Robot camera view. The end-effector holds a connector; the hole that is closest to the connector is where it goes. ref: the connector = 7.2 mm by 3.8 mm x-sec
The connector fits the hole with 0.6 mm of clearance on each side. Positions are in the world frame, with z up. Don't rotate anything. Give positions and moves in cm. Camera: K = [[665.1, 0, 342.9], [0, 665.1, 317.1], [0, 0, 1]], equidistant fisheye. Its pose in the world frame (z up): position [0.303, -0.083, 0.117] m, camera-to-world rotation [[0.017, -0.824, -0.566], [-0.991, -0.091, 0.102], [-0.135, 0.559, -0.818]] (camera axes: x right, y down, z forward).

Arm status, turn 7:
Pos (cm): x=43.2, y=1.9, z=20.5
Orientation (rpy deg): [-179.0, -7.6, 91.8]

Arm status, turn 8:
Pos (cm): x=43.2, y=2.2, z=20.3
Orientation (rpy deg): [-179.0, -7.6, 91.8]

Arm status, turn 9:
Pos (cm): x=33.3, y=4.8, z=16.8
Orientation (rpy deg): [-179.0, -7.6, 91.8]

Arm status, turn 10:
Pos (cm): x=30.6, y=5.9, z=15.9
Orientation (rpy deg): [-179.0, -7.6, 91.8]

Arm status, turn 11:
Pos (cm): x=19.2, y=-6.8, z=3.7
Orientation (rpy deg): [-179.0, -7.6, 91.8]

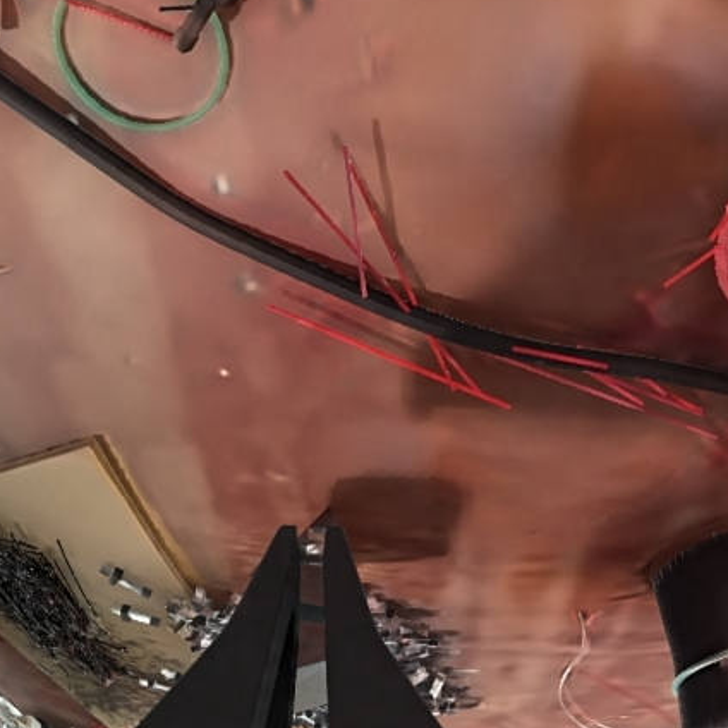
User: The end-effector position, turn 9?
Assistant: x=33.3, y=4.8, z=16.8
